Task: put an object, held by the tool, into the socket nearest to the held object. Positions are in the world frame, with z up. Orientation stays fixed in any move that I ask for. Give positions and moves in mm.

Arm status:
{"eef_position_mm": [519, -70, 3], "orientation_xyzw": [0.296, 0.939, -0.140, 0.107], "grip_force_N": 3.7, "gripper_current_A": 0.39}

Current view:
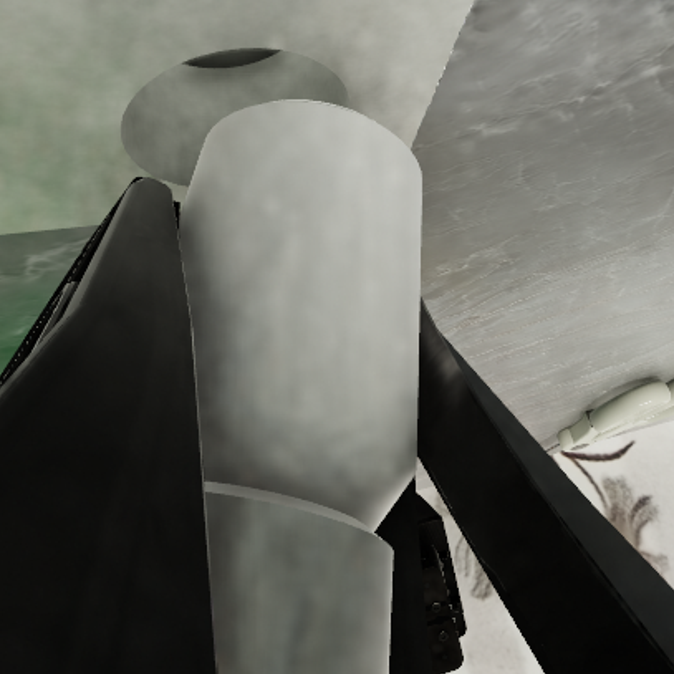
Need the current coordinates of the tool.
[519, -70, 3]
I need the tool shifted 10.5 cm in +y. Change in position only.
[0, 105, 0]
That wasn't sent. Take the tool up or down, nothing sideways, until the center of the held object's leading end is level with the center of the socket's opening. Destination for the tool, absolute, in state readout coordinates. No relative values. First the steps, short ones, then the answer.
Now at [519, -70, 3]
Move by [0, 0, -7]
x: 519 + 0 = 519
y: -70 + 0 = -70
z: 3 - 7 = -4
Answer: [519, -70, -4]
